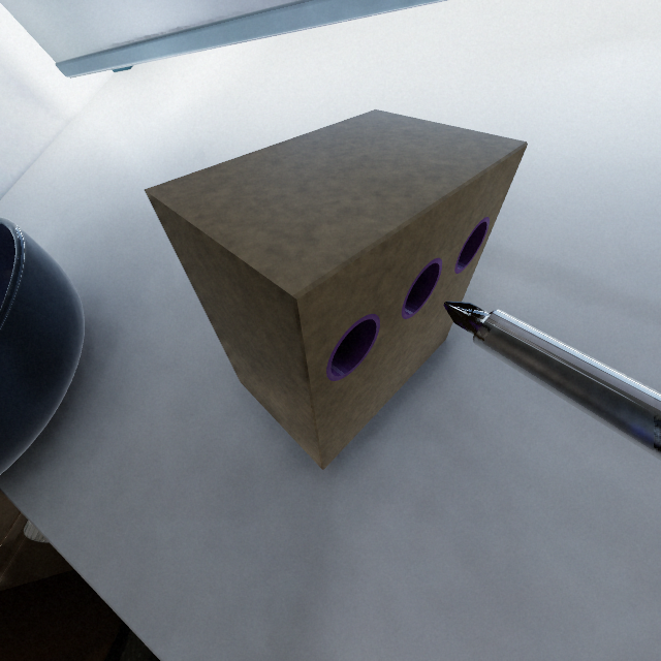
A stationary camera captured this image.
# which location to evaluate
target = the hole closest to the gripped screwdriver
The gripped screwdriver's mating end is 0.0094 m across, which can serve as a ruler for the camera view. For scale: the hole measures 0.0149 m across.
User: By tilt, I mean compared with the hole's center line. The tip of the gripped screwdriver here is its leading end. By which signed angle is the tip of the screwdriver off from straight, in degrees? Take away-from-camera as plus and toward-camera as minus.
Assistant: +9.1°
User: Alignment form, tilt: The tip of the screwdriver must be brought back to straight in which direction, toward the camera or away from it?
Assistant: The tip must be brought back 9.1° toward the camera.
